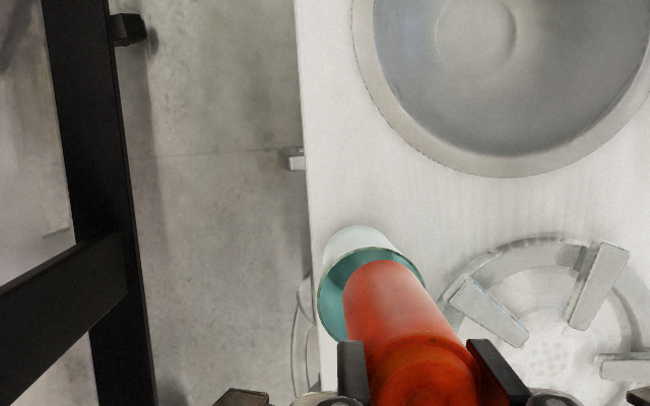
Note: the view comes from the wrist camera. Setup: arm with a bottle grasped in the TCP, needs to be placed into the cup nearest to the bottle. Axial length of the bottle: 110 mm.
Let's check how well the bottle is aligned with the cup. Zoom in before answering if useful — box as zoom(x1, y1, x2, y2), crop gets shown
zoom(260, 106, 560, 406)
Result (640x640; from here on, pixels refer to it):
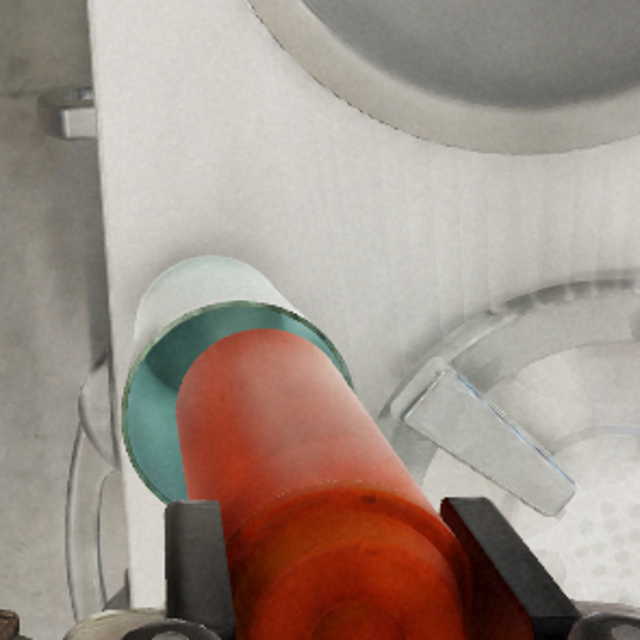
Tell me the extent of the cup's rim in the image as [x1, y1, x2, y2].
[126, 306, 351, 521]
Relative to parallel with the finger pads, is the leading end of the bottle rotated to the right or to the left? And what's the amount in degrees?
left, 1 degree
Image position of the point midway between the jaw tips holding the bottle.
x=325, y=560
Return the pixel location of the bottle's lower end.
x=261, y=410
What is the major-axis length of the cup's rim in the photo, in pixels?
225 px
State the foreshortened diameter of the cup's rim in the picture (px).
213 px
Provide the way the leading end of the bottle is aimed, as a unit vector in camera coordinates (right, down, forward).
[-0.03, -0.15, 0.99]
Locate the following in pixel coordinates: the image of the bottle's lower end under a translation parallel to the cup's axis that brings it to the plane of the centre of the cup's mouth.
x=260, y=408
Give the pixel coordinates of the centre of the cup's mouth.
x=239, y=416
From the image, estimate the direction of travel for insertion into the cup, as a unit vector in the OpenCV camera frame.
[-0.02, -0.16, 0.99]
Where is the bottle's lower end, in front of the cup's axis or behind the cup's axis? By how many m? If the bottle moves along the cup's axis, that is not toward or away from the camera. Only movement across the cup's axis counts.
0.000 m
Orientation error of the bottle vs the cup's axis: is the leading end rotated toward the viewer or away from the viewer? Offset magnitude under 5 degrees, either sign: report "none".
none
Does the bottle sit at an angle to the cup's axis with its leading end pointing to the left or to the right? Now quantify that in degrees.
0 degrees
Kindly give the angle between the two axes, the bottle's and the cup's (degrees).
1 degree
